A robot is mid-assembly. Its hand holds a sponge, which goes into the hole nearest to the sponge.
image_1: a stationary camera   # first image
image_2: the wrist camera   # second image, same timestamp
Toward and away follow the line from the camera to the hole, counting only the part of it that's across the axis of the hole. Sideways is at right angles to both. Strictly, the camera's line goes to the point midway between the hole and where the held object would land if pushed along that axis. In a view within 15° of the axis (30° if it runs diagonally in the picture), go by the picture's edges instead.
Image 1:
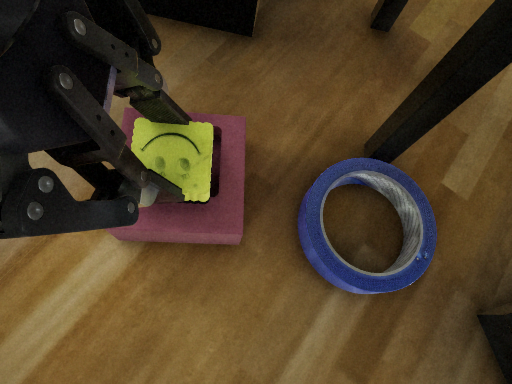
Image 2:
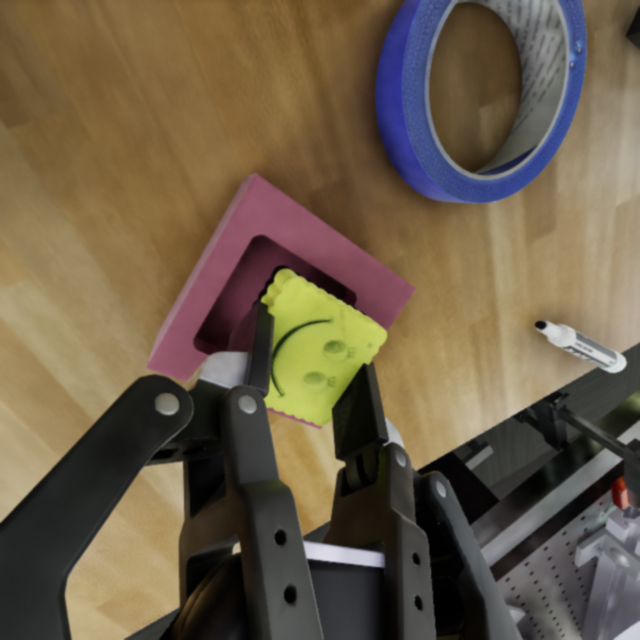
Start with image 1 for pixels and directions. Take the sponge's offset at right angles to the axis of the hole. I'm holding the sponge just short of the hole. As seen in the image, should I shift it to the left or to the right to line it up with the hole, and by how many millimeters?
To the right, 6 mm
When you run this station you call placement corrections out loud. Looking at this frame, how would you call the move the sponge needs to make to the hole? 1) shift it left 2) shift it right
2
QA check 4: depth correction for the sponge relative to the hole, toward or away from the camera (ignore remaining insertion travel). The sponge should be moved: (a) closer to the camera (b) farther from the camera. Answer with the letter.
b
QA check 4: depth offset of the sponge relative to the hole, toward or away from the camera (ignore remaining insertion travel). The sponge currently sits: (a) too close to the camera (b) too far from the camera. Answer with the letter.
a
